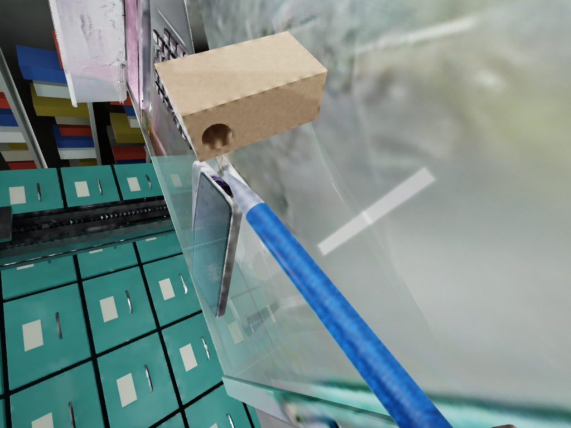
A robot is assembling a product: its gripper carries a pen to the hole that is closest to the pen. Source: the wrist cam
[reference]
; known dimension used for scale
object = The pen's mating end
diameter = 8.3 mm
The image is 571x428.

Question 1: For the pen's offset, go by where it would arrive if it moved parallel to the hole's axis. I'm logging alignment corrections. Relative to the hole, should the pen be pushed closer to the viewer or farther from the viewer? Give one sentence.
It should be pushed farther from the viewer.
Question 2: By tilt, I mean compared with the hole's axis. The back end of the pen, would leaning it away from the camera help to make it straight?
Yes
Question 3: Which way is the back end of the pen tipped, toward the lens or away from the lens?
Toward the lens
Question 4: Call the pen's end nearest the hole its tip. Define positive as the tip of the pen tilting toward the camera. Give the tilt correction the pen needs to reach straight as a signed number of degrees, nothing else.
5.1
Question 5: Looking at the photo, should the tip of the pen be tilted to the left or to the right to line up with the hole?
To the right.
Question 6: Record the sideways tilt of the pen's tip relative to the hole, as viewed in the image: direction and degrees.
Left, 6.8°
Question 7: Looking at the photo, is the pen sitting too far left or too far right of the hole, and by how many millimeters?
Too far left, 4 mm
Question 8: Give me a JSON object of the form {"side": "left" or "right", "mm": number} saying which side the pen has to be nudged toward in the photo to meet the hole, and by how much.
{"side": "right", "mm": 4}
